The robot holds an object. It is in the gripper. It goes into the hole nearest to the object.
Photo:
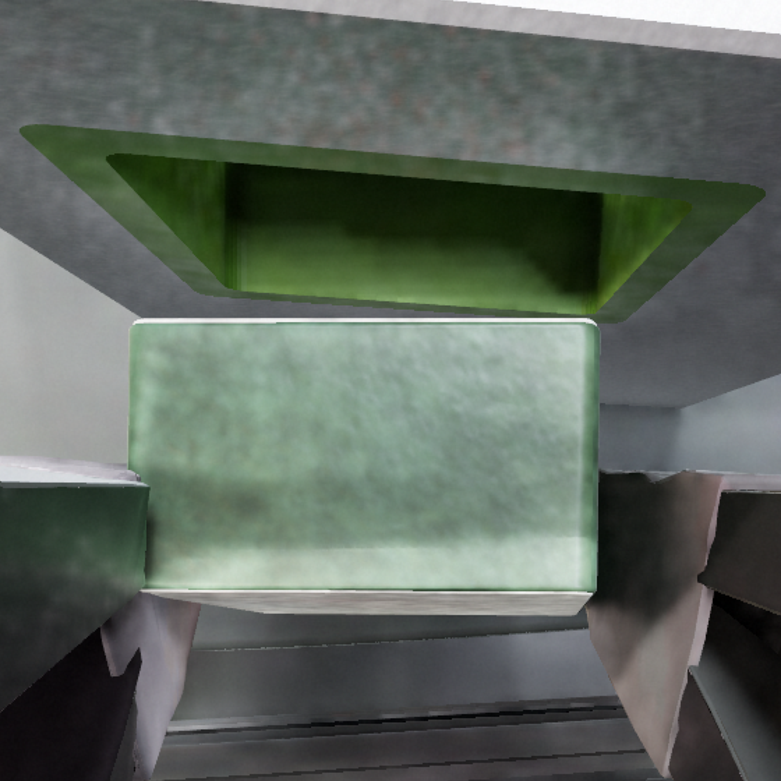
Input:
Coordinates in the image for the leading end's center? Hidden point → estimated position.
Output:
(398, 383)
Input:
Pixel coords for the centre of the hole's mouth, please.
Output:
(412, 255)
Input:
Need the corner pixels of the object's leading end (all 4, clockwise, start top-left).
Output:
(120, 311), (602, 310), (581, 431), (266, 430)
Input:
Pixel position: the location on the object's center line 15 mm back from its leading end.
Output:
(397, 541)
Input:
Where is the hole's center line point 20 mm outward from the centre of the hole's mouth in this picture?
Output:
(405, 501)
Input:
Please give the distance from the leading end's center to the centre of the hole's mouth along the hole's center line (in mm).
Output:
9
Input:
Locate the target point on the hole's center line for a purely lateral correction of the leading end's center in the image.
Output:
(408, 369)
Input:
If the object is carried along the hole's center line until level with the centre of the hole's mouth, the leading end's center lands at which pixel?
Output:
(400, 283)
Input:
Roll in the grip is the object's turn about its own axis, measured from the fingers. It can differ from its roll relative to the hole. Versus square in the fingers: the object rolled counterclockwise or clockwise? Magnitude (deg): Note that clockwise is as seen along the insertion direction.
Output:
14° counterclockwise
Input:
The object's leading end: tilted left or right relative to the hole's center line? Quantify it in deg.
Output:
1° left
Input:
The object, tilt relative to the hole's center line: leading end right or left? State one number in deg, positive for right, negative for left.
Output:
-1
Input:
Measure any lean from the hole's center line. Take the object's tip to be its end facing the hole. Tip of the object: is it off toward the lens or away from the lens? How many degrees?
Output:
Away from the lens, 9°
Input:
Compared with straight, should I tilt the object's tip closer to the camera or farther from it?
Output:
Closer to the camera.
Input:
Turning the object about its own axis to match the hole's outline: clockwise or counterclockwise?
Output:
clockwise
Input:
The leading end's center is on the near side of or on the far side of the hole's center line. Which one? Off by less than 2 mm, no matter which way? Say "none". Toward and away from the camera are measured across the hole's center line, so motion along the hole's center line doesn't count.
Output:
far side
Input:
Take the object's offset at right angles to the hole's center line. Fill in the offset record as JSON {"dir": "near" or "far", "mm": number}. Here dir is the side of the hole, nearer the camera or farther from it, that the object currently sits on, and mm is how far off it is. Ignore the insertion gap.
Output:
{"dir": "far", "mm": 11}
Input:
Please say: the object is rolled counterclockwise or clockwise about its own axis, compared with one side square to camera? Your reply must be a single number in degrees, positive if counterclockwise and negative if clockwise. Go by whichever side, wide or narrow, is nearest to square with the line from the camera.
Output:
9
